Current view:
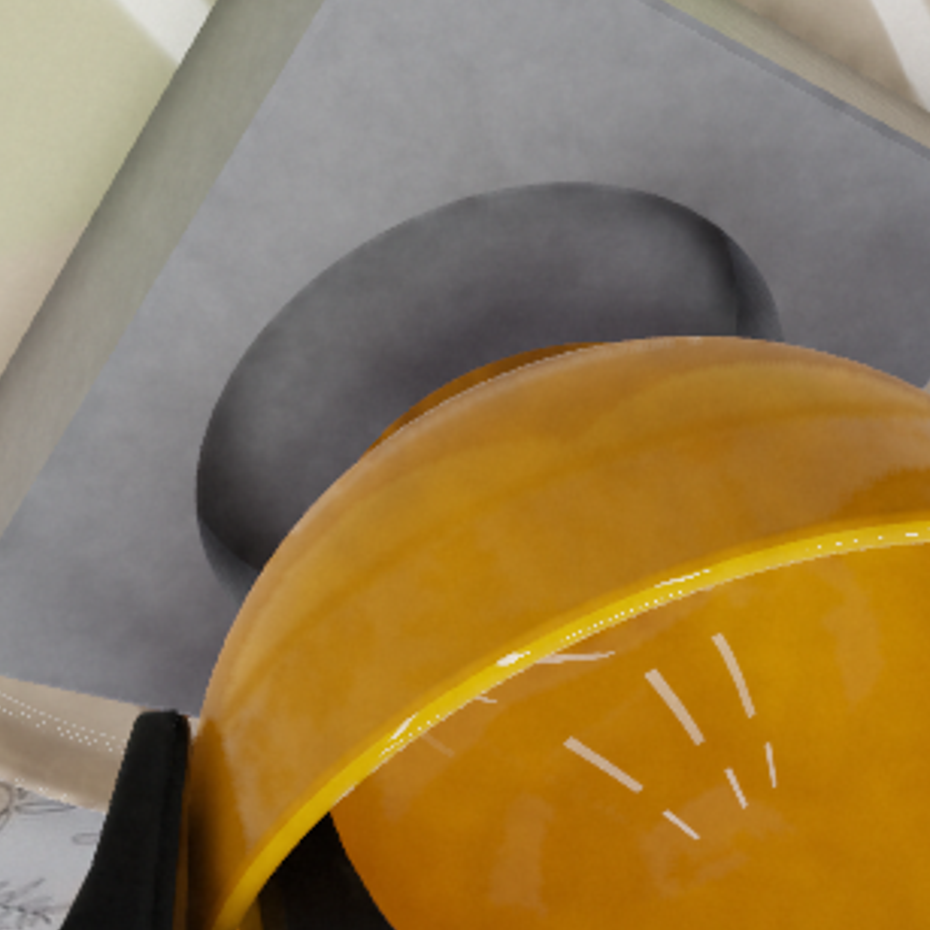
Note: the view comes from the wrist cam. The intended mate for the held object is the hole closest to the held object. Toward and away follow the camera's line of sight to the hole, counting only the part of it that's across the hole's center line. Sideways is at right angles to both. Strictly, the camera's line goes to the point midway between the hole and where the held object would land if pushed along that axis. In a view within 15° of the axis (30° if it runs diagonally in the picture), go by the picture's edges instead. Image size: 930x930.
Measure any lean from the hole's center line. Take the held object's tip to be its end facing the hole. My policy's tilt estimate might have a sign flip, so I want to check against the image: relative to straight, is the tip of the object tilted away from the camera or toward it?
The tip is tilted toward the camera.
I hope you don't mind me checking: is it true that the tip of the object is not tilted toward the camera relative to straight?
No
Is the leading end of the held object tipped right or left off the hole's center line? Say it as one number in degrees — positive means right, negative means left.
3
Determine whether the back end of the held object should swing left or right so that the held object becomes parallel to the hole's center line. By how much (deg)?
right, 3 degrees
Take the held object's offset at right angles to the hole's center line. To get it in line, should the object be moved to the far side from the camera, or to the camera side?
To the far side from the camera, 6.0 mm.
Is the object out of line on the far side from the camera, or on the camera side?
On the camera side, 6.0 mm.
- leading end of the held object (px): (530, 498)
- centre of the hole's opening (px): (501, 452)
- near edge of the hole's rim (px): (382, 231)
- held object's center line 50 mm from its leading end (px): (681, 825)
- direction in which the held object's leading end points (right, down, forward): [-0.29, -0.68, 0.67]
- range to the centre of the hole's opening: 24.6 cm
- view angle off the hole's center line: 44 degrees
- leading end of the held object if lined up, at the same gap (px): (542, 529)
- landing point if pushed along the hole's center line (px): (490, 422)
